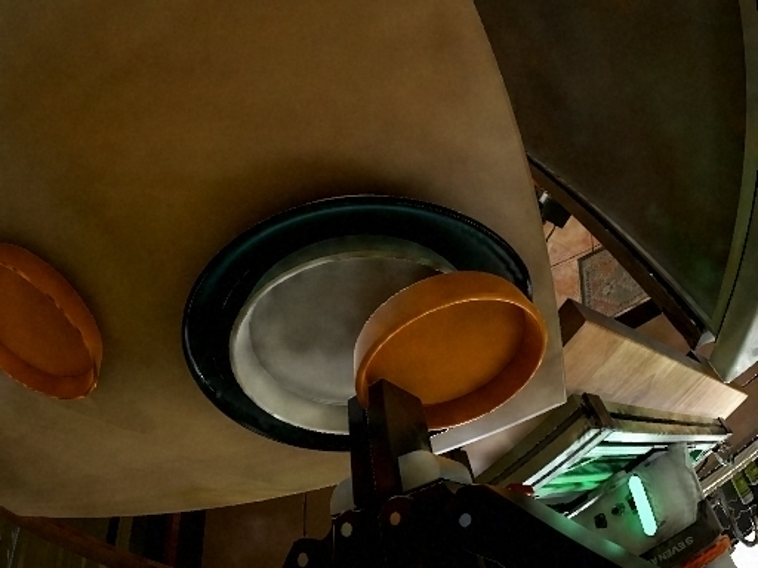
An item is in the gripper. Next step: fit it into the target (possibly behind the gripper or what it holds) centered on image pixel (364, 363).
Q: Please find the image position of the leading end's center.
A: x=445, y=347
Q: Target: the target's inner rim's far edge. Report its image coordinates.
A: x=385, y=425
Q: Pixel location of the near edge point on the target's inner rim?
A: x=330, y=262
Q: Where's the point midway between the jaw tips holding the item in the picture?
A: x=385, y=398
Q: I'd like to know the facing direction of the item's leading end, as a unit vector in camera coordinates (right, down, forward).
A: [-0.17, -0.57, 0.80]
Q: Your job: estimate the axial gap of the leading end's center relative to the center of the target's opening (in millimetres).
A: 10.3
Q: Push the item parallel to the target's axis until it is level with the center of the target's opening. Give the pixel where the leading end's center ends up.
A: x=438, y=324
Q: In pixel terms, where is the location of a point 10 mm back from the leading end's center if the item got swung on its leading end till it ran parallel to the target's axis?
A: x=453, y=371
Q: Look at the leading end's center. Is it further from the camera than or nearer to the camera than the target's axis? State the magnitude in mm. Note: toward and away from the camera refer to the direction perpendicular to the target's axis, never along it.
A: 11.5 mm nearer
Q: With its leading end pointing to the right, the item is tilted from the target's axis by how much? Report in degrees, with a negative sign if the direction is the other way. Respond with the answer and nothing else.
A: -3.3
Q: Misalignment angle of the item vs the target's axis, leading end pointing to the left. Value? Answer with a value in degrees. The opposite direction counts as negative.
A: 3.3
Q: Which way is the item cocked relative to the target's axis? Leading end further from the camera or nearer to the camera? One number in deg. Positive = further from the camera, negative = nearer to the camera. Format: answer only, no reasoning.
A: 1.3
